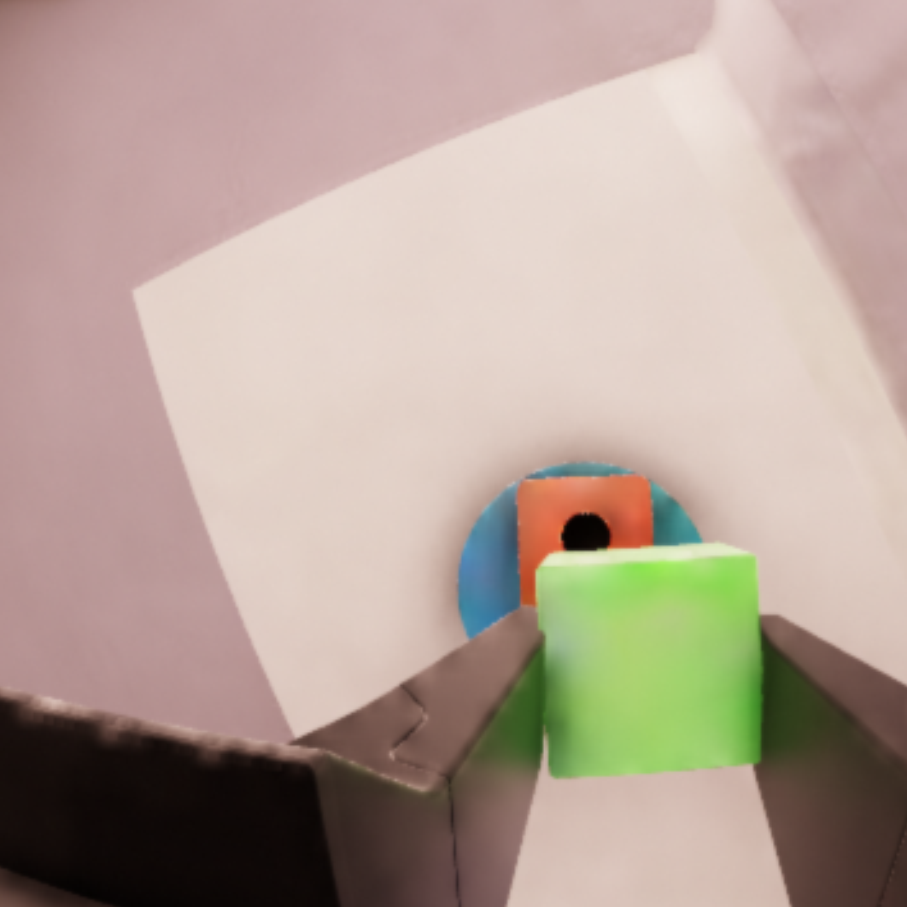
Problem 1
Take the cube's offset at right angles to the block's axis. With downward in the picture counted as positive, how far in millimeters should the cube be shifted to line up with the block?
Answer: -4.4 mm
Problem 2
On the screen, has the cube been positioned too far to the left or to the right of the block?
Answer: It has been positioned too far to the right.
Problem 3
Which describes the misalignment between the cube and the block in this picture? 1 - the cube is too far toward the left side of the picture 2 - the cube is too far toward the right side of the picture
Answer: 2
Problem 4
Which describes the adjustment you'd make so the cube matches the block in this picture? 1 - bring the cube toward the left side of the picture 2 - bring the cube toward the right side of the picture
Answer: 1
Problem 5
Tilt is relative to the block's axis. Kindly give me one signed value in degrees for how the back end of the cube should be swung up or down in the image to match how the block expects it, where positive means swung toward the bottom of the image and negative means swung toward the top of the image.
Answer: -2°
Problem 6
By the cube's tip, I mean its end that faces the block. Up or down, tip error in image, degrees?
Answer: Up 2°
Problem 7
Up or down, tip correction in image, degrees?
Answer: Down 2°
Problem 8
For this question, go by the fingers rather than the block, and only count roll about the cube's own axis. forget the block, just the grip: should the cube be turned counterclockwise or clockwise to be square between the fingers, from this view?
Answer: clockwise
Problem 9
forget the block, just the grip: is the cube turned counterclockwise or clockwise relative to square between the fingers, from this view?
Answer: counterclockwise
